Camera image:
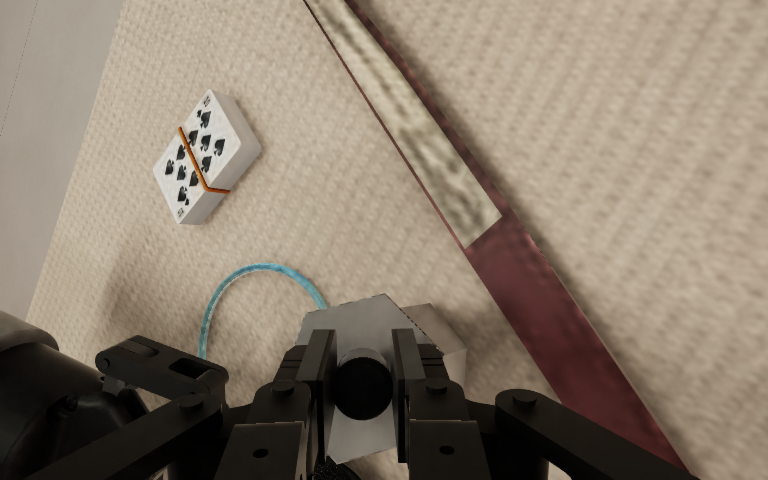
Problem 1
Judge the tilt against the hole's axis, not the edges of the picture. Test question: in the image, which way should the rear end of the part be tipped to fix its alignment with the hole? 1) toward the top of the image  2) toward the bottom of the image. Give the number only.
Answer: 1
